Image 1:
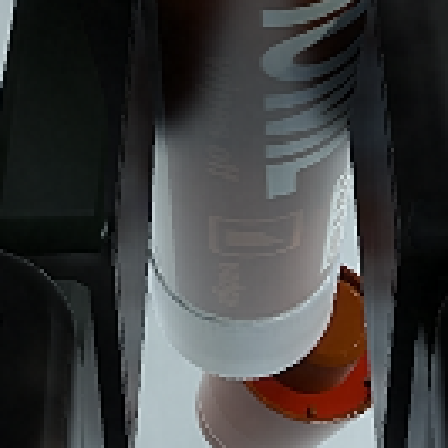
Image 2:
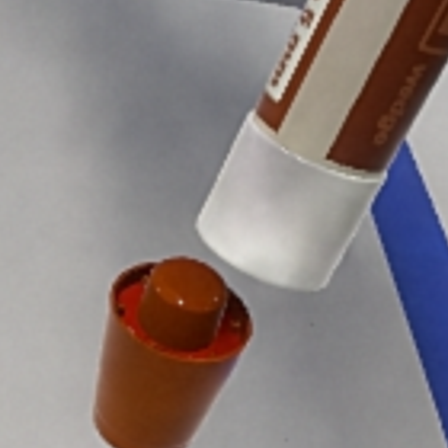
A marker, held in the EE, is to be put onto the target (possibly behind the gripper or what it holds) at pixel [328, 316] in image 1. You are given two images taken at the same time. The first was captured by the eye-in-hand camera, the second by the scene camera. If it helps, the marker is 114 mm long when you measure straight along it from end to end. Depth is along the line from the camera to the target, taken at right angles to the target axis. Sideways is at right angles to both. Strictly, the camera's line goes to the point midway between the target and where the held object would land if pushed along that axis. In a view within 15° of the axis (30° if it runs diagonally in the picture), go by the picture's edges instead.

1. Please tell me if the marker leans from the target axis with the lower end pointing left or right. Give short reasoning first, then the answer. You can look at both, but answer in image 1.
Lower end at (243, 292)
50 mm back along its center line: (251, 63)
If it were straight, that would be at (411, 30)
The difference has a component of 155.6 px left
At about 13.01 px/mm, that's 155.6 / 13.01 = 12.0 mm
Its back end leans asin(12.0 / 50) = 14° that way, so its lower end points right
Answer: right
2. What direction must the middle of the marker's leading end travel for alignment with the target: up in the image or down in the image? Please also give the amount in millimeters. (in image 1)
down, 0.1 mm
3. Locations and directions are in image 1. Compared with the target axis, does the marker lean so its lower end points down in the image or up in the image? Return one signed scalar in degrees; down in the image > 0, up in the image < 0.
-5
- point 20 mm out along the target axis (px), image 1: (392, 233)
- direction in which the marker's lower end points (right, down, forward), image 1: [-0.07, 0.45, 0.89]
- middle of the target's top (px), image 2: (191, 278)
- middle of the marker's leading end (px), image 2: (260, 251)
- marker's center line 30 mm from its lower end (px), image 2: (368, 44)
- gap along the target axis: 2.7 mm
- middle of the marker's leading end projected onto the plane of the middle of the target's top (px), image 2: (254, 267)
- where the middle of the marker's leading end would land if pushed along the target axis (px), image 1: (236, 303)
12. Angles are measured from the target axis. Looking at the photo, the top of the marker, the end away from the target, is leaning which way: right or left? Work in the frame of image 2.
right
